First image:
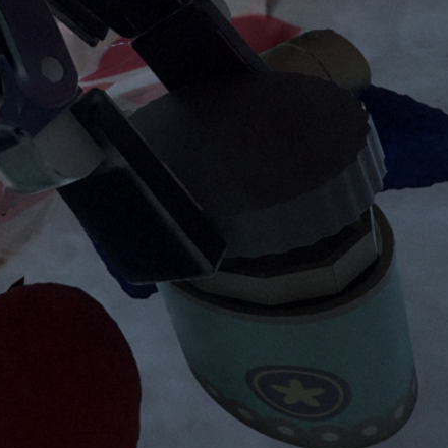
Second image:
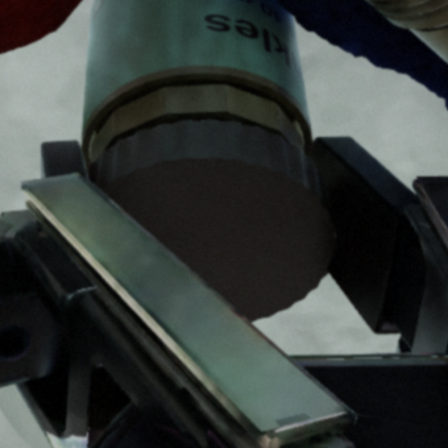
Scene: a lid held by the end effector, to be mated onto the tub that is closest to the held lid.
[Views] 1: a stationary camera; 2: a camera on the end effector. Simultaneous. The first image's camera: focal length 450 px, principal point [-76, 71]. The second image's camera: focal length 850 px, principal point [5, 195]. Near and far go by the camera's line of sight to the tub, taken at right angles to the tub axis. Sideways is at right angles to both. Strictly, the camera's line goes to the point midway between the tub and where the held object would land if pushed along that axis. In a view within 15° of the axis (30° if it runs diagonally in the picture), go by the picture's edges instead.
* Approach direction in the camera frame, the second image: [0.11, -0.78, 0.61]

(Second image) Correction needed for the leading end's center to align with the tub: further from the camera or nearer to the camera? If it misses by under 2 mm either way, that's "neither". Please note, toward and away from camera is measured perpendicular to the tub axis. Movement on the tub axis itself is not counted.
neither
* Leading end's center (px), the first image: [229, 169]

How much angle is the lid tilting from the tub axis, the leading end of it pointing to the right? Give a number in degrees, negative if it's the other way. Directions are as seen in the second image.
0

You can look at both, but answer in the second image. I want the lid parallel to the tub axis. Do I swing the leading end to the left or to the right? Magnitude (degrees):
0 deg

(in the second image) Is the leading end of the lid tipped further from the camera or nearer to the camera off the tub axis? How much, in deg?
Further, 6 deg

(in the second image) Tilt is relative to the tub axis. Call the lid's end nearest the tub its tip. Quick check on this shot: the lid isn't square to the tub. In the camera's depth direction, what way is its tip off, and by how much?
Away from the camera, 6°
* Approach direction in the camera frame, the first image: [0.43, 0.85, 0.30]
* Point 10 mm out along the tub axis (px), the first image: [230, 162]
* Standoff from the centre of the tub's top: 7.7 mm
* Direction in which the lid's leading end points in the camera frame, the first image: [0.51, 0.83, 0.23]
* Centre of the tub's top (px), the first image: [240, 197]
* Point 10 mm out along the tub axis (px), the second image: [196, 225]
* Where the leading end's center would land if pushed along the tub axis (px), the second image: [196, 183]
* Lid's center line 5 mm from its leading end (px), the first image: [221, 151]
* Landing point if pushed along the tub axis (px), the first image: [237, 196]
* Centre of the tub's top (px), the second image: [195, 185]
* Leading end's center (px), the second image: [197, 214]

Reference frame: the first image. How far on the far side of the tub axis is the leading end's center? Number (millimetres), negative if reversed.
+0.4
